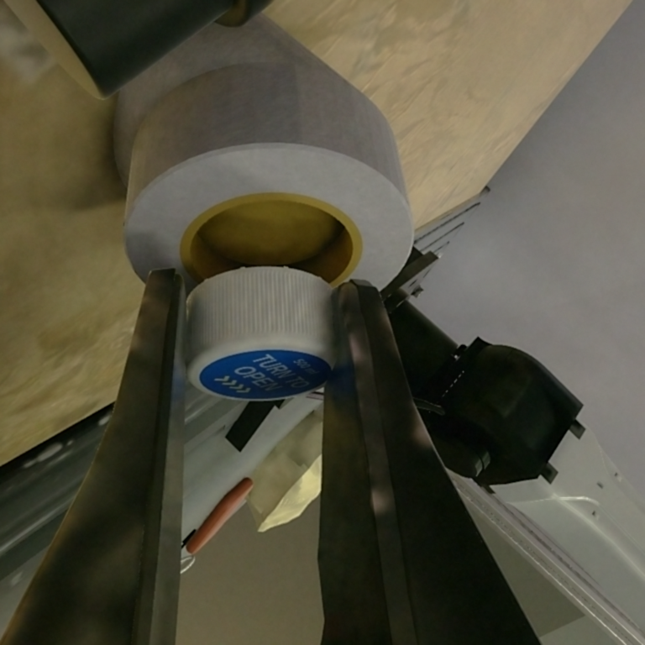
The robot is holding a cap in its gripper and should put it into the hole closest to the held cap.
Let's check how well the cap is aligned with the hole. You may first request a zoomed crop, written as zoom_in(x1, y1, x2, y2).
zoom_in(30, 140, 380, 490)
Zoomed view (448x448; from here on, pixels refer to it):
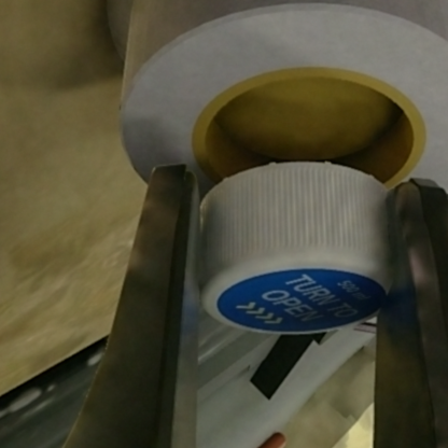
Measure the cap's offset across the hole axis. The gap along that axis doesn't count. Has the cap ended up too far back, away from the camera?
Yes
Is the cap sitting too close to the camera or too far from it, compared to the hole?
Too far
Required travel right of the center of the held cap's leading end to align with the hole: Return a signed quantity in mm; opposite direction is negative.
2.4
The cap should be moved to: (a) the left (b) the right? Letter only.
b
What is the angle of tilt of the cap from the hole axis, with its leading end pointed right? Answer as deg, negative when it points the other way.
-0.4
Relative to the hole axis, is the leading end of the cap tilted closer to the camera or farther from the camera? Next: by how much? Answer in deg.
Closer, 3.2 deg
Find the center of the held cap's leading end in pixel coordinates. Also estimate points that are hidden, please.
[298, 212]
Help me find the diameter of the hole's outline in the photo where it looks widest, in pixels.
209 px
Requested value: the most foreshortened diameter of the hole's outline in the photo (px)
127 px
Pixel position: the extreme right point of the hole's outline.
[413, 145]
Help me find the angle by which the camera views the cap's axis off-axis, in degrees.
61.1 deg
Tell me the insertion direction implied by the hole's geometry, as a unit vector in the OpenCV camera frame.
[-0.09, -0.86, 0.50]
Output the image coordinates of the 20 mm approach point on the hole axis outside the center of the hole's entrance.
[317, 265]
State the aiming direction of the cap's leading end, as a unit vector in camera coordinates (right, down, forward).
[-0.09, -0.89, 0.45]
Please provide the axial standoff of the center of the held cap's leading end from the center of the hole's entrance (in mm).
6.0 mm
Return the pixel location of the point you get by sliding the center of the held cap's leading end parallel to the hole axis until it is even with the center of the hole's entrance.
[297, 180]
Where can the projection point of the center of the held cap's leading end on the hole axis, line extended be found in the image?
[312, 181]
